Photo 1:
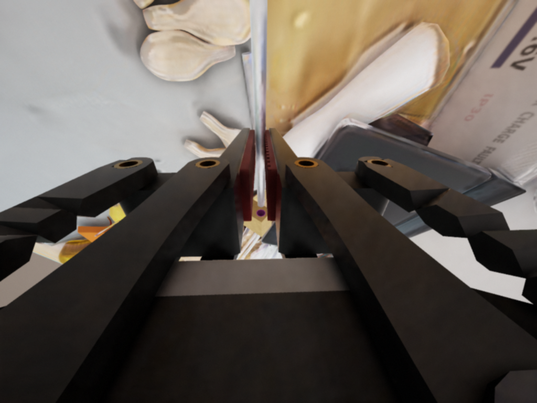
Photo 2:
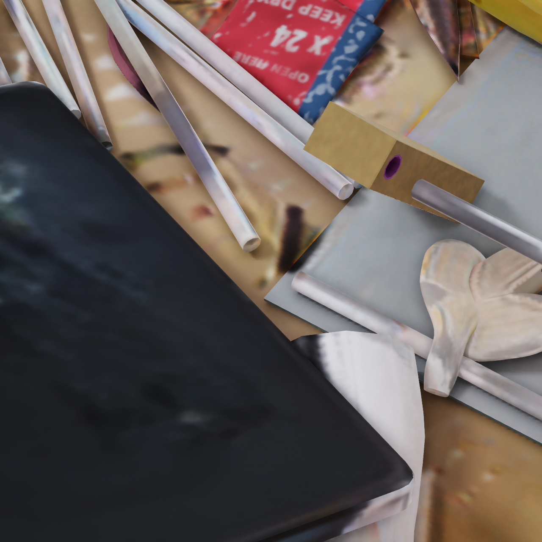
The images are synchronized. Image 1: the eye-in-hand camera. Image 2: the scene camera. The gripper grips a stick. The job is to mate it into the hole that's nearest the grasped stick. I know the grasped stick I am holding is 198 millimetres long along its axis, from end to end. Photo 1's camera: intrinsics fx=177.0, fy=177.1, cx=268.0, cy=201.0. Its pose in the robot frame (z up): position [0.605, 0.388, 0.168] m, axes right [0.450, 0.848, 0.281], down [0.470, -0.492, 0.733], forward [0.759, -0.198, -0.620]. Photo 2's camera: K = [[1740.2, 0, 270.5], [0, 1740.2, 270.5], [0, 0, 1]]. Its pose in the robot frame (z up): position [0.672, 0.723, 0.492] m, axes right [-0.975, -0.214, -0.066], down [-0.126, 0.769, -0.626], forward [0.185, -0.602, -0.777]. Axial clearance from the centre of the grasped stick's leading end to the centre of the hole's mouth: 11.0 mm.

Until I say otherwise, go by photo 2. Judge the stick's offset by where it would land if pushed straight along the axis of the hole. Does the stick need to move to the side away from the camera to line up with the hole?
No

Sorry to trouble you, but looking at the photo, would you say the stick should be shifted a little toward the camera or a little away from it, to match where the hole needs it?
toward

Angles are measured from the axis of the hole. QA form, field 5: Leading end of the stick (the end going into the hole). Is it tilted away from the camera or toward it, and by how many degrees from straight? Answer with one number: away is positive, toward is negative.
2.7°

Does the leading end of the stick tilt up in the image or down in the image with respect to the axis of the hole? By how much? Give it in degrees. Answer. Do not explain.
Down, 3.0°
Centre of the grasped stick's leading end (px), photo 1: x=261, y=204
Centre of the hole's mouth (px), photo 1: x=260, y=213
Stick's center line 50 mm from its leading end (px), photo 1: x=260, y=165
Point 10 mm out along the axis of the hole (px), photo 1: x=260, y=206
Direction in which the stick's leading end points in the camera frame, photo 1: [-0.03, 0.60, 0.80]
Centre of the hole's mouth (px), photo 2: x=392, y=167
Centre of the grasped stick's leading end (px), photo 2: x=417, y=188
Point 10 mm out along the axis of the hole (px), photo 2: x=416, y=181
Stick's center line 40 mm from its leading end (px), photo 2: x=516, y=239
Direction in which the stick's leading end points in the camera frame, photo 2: [-0.75, -0.43, 0.50]
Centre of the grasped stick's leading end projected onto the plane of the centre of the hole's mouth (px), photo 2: x=391, y=173
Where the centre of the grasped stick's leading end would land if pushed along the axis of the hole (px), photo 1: x=261, y=211

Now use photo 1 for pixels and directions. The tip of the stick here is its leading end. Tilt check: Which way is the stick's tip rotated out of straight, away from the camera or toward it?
The tip is rotated 4.1° away from the camera.

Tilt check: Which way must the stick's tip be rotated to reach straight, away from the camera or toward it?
The tip must be rotated 4.1° toward the camera.
